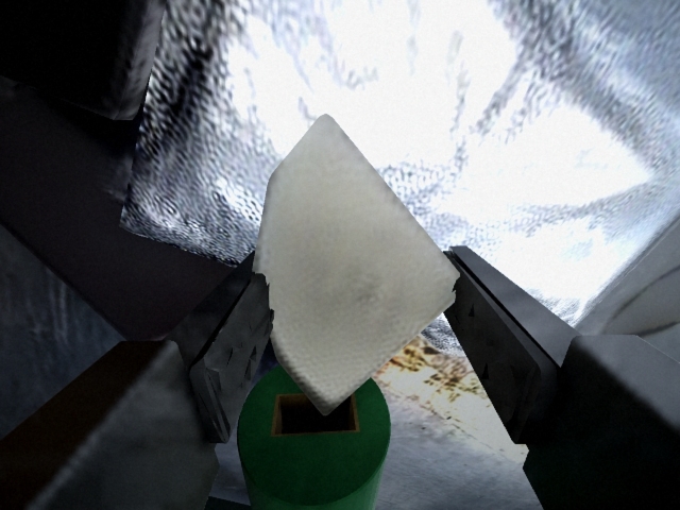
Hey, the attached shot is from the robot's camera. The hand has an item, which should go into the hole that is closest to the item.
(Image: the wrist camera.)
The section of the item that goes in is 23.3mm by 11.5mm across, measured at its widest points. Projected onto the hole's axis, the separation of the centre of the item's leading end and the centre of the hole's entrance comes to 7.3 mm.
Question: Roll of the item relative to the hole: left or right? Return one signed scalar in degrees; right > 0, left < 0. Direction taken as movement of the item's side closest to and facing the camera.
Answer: -7
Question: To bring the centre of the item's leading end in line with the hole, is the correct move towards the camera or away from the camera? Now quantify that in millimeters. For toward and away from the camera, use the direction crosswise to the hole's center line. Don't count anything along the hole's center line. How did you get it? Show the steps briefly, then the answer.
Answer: Leading end at (326, 398), hole at (315, 412)
Gap along the axis ≈ 7.3 mm
Pushed straight in, it lands at (326, 413)
Its miss has a component of 1.3 px towards the camera
Scale that way ≈ 3.05 px/mm
Offset = 1.3 / 3.05 = 0.4 mm
Answer: Away, 0.4 mm
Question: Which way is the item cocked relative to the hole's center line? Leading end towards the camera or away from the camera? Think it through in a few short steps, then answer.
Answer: Leading end at (326, 398)
50 mm back along its center line: (333, 247)
If it were straight, that would be at (331, 253)
The difference has a component of 6.1 px away from the camera
At about 1.96 px/mm, that's 6.1 / 1.96 = 3.1 mm
Its rear end leans asin(3.1 / 50) = 4° that way, so its leading end points towards the camera
Answer: Towards
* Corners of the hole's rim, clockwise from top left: (279, 396), (351, 392), (355, 429), (274, 434)
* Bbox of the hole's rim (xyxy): [274, 392, 355, 434]
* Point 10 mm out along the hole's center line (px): (315, 391)
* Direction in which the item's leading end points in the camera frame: [-0.05, 0.91, 0.40]
